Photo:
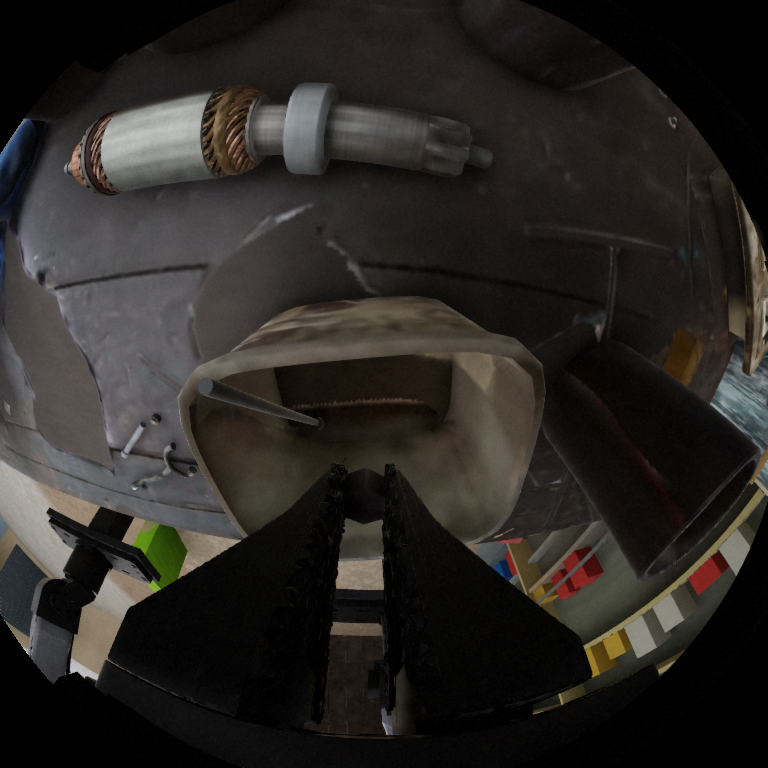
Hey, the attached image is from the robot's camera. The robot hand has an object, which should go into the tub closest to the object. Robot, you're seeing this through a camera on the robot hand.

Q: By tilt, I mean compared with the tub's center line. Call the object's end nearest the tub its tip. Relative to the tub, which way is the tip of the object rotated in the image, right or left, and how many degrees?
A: Right, 4 degrees
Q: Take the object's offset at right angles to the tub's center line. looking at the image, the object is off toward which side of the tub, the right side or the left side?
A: the left side
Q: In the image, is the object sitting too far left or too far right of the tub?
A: Left
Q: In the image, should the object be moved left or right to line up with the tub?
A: Right
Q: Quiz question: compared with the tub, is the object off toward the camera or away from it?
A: Toward it
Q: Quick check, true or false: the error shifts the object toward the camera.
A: True
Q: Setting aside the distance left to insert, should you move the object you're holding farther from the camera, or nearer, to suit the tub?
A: Farther
